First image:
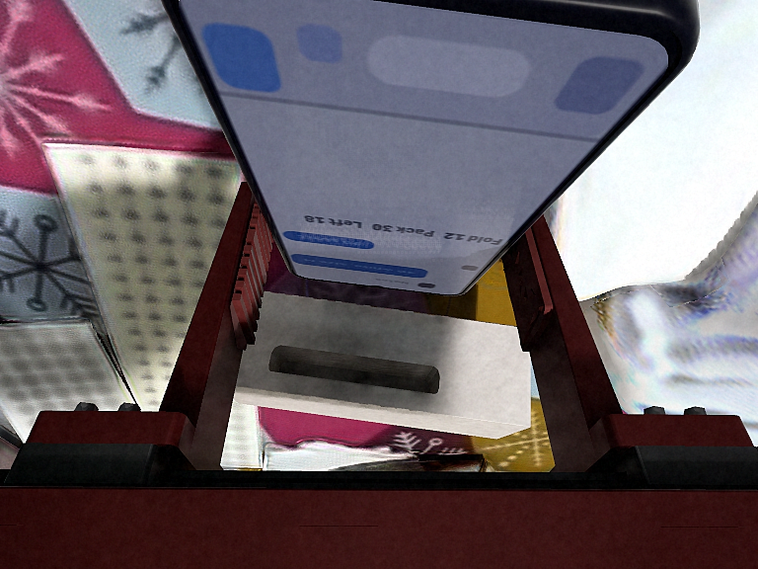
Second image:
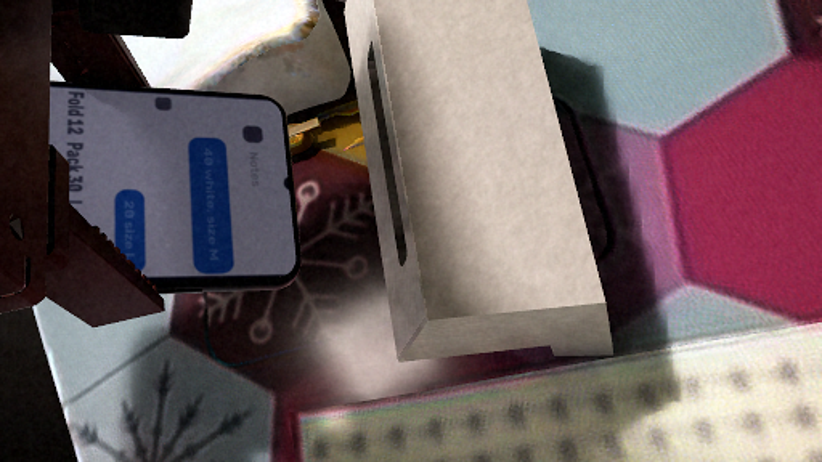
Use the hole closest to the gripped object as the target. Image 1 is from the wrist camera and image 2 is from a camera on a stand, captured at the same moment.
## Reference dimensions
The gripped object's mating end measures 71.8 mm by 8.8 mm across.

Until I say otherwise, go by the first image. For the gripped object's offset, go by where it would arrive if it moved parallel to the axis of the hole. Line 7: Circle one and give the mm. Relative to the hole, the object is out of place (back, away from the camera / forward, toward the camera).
Back, away from the camera, 32 mm
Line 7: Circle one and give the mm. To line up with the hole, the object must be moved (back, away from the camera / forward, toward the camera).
Forward, toward the camera, 32 mm
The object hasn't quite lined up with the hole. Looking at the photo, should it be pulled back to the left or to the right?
It should be pulled back to the left.
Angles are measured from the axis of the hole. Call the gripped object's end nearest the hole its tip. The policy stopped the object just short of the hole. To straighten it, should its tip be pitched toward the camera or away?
Its tip should be pitched toward the camera.
